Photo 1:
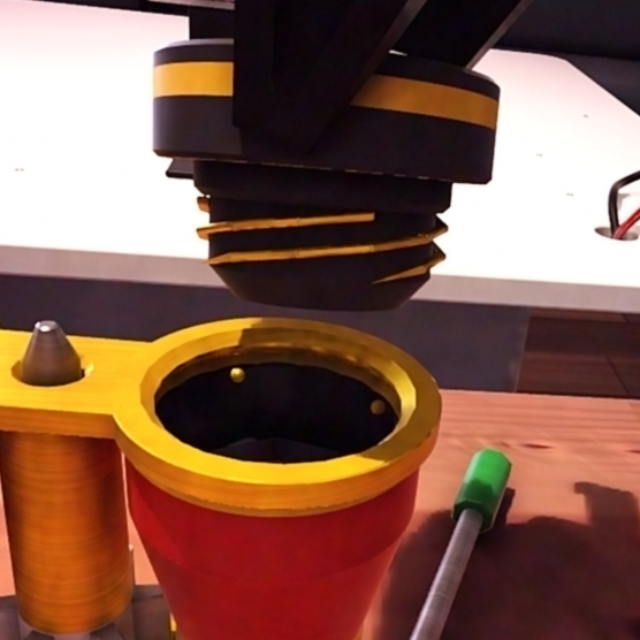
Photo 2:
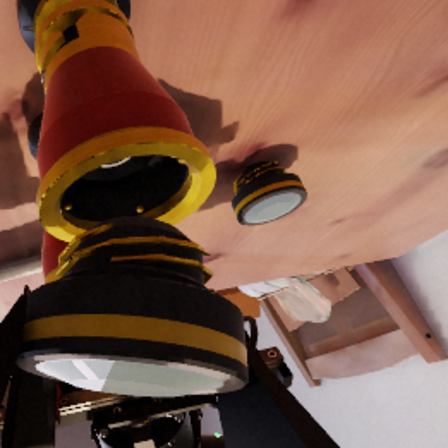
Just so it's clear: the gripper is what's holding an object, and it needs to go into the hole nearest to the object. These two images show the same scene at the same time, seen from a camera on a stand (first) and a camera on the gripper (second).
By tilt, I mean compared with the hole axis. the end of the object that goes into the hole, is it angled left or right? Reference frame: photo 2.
right

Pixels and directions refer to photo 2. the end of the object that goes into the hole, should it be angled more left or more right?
left

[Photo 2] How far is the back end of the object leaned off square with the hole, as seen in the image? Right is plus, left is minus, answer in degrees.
-16°

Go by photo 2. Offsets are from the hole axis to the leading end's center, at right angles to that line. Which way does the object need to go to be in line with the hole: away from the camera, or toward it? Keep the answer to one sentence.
It needs to go away from the camera.

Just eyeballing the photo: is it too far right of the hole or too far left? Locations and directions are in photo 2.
It's too far left.

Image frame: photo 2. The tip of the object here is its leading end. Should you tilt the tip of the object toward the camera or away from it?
toward

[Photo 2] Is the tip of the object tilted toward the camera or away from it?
away
